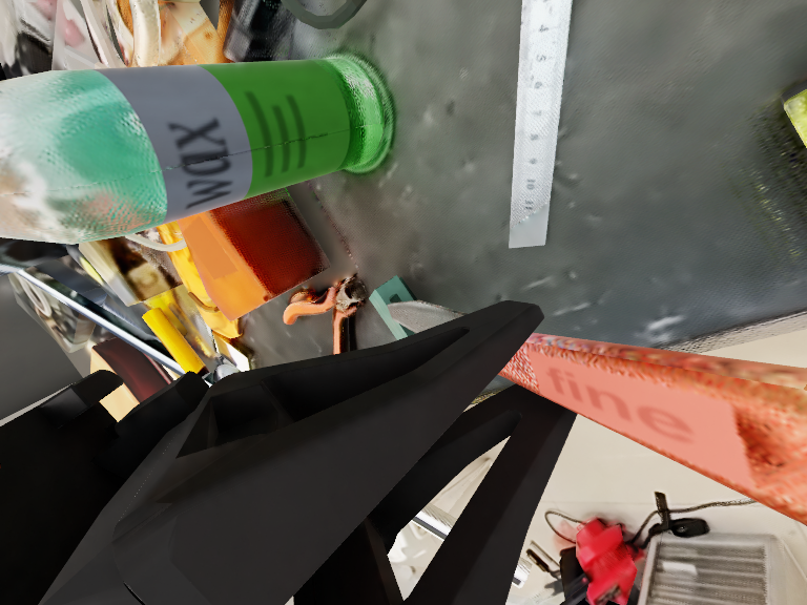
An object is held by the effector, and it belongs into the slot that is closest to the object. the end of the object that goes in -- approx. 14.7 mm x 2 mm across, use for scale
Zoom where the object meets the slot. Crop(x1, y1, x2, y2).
crop(340, 240, 450, 350)
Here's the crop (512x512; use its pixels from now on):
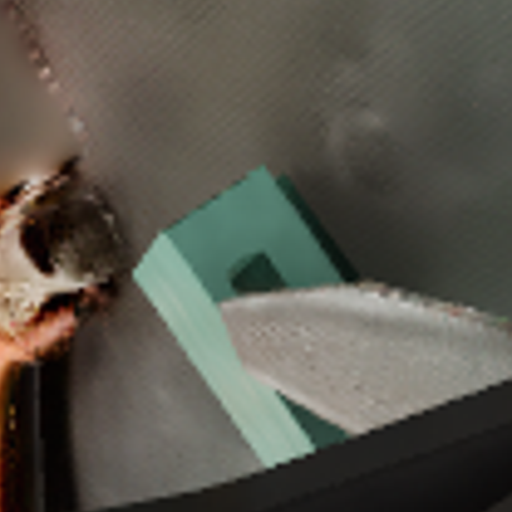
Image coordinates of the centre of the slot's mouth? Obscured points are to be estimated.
(285, 322)
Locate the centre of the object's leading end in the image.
(235, 335)
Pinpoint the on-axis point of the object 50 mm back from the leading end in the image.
(397, 380)
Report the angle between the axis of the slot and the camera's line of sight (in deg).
11.4°
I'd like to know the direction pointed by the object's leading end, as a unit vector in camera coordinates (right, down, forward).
[-0.31, -0.06, 0.95]
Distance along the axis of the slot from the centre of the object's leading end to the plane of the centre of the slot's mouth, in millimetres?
Unclear from nearly end-on: roughly 0 to 22 mm. A look from the side would settle it.
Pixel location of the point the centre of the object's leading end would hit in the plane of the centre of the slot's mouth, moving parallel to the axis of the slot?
(230, 338)
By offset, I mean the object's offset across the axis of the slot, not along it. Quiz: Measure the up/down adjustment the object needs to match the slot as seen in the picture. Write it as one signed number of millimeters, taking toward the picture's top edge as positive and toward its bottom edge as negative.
+2.0 mm
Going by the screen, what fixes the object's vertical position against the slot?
Bring it higher
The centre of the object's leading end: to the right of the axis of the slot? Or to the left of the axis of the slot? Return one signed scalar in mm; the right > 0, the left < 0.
-6.3
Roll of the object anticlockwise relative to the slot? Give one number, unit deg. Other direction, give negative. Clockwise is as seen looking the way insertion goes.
-10.3
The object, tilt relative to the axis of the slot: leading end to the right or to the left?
left
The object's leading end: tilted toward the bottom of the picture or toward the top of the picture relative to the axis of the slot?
up
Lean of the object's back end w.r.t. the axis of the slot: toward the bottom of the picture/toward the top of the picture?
down
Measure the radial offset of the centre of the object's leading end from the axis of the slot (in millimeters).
6.7 mm
